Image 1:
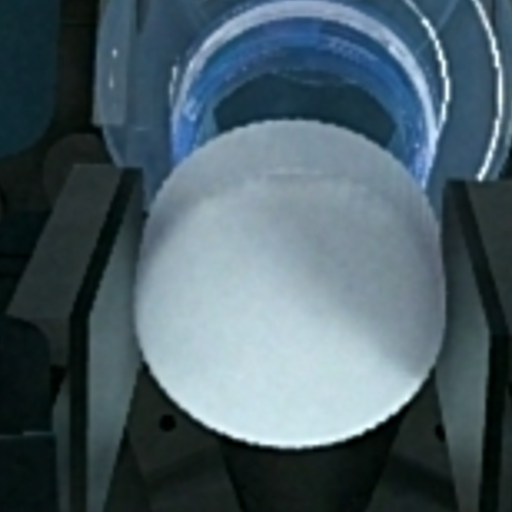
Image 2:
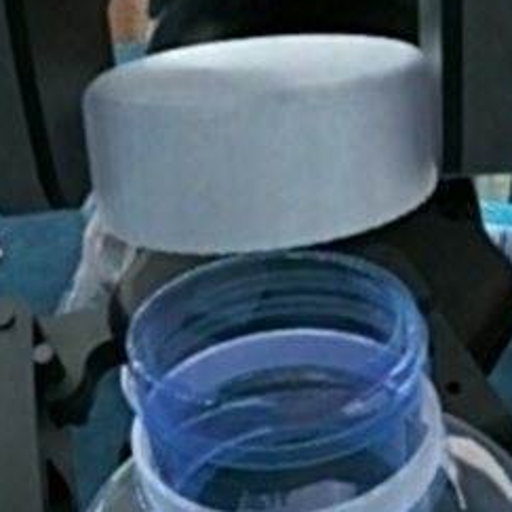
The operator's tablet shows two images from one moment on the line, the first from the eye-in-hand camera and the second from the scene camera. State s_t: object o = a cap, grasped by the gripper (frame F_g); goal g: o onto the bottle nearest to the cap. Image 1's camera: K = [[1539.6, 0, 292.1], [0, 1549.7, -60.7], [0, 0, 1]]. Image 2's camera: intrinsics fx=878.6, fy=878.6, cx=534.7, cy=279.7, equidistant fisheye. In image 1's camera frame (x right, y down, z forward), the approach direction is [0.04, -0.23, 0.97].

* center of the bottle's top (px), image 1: (299, 172)
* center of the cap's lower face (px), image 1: (291, 256)
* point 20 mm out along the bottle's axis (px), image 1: (292, 249)
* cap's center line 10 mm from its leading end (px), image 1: (289, 307)
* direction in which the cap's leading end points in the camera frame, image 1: [0.02, -0.31, 0.95]
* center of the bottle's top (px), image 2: (270, 316)
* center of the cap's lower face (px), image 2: (266, 188)
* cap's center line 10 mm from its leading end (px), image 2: (256, 82)
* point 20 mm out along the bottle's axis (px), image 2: (249, 109)
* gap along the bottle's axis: 10.7 mm
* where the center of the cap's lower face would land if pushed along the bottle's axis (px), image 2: (276, 289)
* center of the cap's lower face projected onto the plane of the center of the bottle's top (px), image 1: (295, 214)
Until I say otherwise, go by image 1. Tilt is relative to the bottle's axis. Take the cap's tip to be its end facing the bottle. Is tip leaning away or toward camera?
toward
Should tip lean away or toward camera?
away
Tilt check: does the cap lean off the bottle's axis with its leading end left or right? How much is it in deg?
1 degree left
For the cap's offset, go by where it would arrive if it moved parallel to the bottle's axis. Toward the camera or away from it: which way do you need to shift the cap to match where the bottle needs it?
Toward
